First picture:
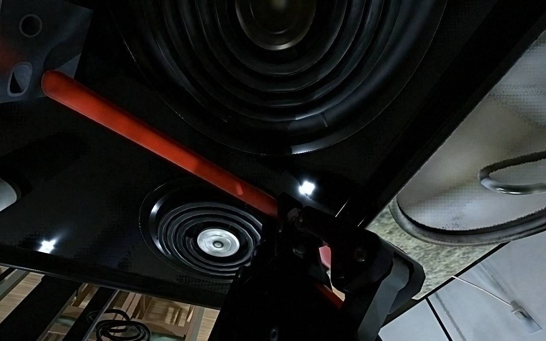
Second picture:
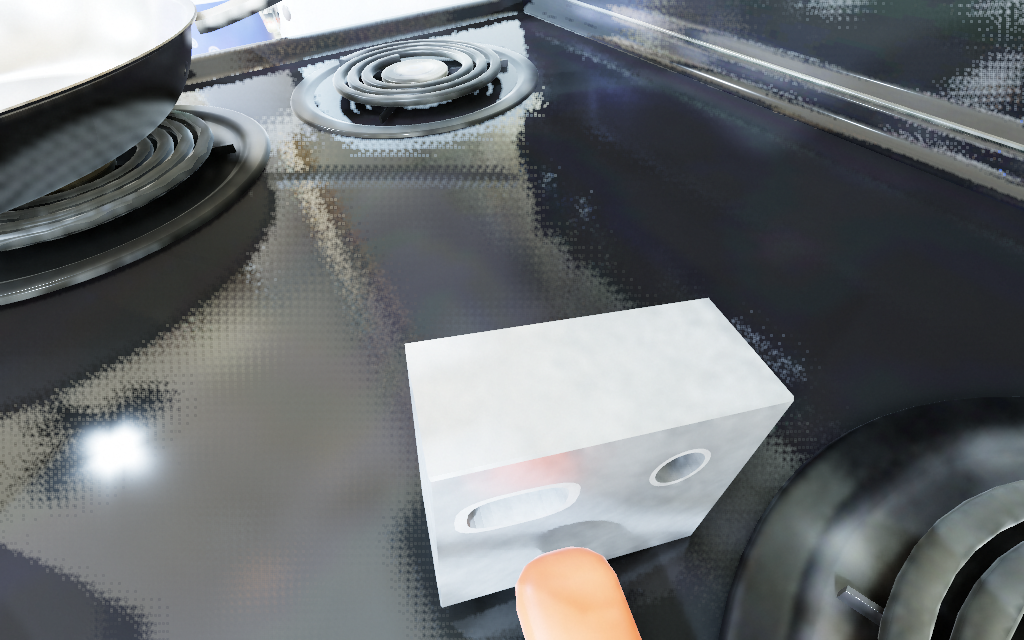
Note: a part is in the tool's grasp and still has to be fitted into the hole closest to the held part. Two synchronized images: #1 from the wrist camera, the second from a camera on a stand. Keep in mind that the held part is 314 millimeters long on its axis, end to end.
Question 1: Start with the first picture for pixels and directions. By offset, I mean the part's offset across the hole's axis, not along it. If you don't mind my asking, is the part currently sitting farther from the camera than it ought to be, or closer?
farther

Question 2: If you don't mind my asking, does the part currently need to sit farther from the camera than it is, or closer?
closer

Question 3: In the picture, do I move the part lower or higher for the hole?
Move it lower in the picture.
